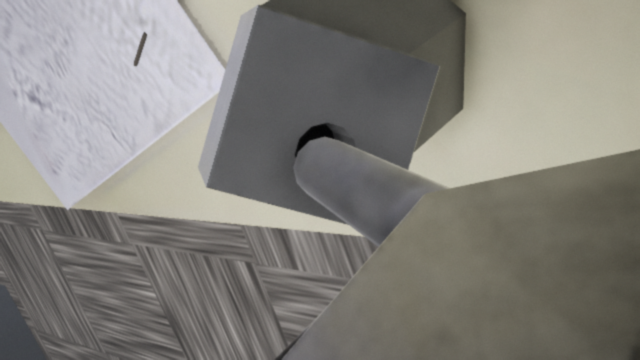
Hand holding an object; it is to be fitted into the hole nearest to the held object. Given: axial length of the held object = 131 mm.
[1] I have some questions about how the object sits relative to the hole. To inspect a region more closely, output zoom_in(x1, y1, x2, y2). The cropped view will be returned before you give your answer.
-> zoom_in(200, 60, 390, 250)
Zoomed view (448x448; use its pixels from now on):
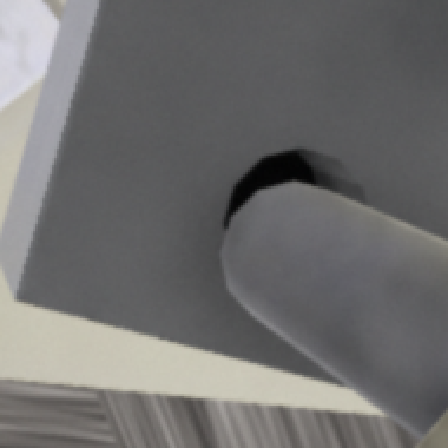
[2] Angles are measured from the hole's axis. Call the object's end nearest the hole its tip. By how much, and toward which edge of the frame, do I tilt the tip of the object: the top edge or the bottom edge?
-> 2° toward the bottom edge
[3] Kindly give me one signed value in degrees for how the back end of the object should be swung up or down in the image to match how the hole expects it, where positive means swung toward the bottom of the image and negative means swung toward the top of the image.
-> -2°
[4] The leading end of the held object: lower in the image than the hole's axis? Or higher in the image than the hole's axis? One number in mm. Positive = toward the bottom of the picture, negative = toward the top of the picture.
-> -1
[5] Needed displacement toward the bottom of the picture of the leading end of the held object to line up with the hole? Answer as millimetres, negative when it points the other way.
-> 1
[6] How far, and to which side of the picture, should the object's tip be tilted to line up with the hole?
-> 4° to the right
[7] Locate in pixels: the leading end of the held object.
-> (285, 250)
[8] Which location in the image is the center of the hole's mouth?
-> (298, 223)
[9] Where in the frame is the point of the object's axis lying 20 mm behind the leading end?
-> (370, 299)
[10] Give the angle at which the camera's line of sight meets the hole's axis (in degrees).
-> 14°
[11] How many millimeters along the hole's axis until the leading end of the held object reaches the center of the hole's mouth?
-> Hard to tell when looking along the axis: about 13 to 30 mm. A look from the side would settle it.
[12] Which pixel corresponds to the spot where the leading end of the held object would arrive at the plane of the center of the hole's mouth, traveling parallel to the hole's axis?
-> (233, 219)
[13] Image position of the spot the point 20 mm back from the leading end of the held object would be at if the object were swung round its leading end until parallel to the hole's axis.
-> (349, 288)
